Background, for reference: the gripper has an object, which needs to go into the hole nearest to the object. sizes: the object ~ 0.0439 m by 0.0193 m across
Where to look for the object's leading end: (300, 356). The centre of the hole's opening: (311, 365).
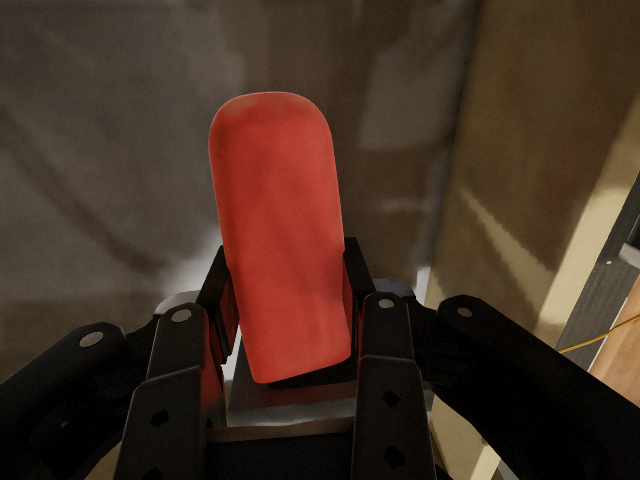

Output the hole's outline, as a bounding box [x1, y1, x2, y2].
[260, 343, 363, 389]
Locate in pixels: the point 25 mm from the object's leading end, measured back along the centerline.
(294, 313)
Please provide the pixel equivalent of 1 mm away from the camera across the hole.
1.8
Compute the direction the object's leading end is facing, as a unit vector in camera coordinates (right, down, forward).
[0.07, 0.88, 0.47]
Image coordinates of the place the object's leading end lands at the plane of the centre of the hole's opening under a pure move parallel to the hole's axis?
(301, 365)
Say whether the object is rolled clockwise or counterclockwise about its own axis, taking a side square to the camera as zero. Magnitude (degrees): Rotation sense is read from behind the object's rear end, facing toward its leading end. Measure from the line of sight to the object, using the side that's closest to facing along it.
6° counterclockwise
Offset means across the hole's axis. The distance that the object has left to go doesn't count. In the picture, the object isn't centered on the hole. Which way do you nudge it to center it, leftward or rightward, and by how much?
Rightward, 4.4 mm
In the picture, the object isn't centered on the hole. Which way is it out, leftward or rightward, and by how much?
Leftward, 4.4 mm
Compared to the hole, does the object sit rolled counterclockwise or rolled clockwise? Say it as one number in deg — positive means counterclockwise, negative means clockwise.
11
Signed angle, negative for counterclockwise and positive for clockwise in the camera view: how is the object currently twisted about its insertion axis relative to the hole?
-11°
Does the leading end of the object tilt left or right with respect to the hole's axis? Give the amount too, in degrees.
1° right
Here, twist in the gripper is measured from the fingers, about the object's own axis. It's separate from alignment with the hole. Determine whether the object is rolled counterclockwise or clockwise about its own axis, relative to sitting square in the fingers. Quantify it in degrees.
12° counterclockwise
